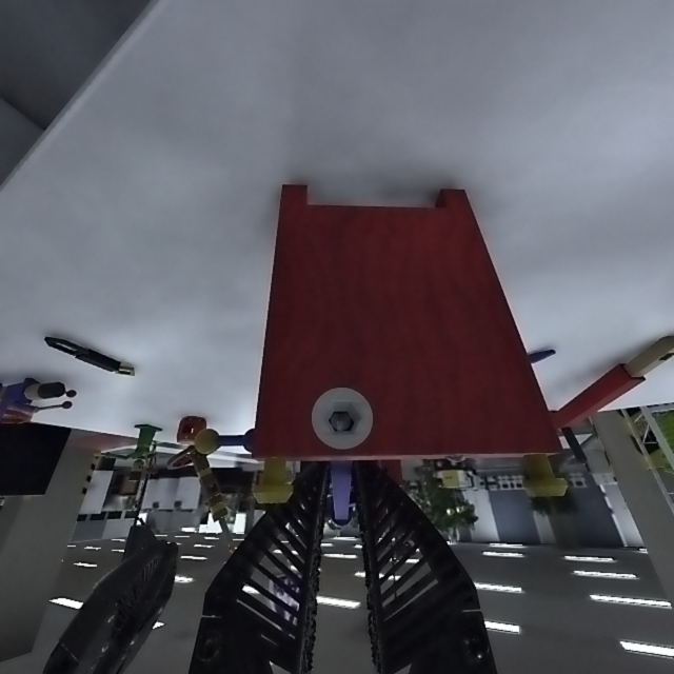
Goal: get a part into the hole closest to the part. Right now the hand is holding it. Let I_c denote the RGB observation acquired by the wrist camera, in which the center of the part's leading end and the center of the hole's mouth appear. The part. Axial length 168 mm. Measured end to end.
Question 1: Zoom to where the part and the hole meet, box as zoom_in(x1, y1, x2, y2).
zoom_in(280, 350, 390, 460)
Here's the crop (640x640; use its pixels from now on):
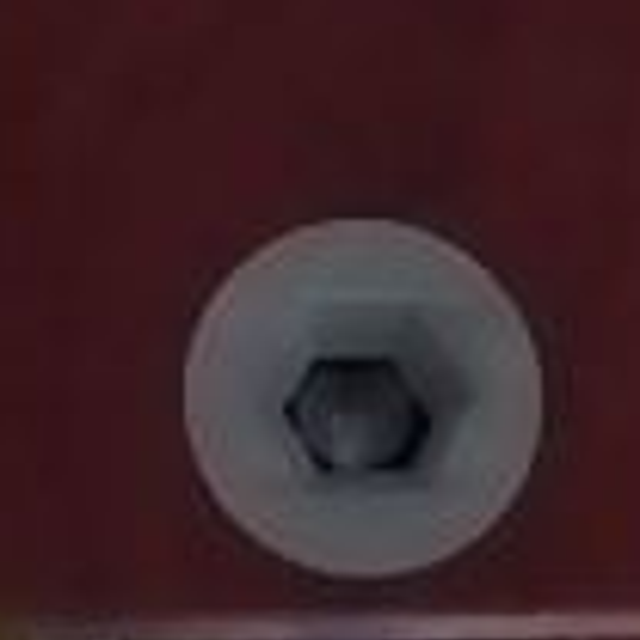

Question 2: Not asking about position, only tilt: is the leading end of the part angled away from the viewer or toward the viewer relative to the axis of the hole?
Away

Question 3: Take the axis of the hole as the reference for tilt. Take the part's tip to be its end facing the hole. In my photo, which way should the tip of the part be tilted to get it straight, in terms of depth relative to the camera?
Toward the camera
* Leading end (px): (353, 339)

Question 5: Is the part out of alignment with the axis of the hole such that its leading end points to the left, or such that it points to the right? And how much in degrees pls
5.5° left

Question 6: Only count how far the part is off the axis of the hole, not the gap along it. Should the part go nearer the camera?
Yes

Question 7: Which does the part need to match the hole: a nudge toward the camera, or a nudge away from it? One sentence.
It needs a nudge toward the camera.
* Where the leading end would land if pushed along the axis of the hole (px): (354, 331)
